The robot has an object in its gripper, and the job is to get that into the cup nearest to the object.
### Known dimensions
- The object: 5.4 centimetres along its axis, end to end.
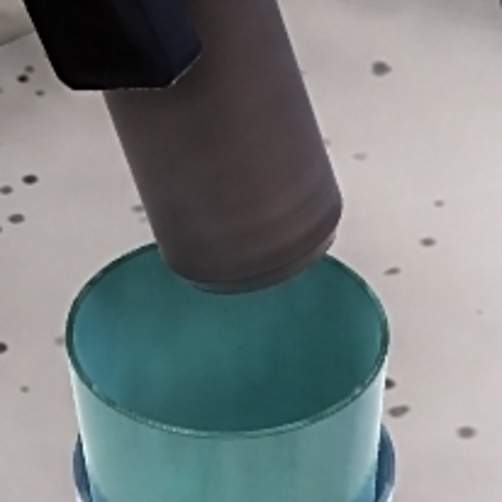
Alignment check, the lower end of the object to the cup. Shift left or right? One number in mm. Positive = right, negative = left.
-4.6
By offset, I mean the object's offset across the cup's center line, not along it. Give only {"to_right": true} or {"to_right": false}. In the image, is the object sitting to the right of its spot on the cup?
{"to_right": true}
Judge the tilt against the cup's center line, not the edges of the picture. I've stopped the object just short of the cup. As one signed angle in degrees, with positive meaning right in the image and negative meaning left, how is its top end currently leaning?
-16°
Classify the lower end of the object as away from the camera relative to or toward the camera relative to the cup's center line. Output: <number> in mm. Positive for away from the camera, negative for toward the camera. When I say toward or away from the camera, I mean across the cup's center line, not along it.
7.9
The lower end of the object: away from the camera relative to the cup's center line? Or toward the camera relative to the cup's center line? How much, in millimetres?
7.9 mm away
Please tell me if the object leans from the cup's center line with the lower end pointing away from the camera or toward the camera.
Toward
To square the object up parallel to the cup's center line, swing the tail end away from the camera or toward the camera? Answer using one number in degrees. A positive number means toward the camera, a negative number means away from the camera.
6
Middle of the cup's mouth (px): [228, 332]
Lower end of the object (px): [259, 248]
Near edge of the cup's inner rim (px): [227, 432]
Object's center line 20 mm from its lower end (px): [219, 134]
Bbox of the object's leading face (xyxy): [178, 200, 340, 297]
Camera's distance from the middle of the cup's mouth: 58.5 cm
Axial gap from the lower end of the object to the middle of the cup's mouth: 9.5 mm
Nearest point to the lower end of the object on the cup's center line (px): [227, 281]
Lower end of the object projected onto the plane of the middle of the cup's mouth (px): [259, 299]
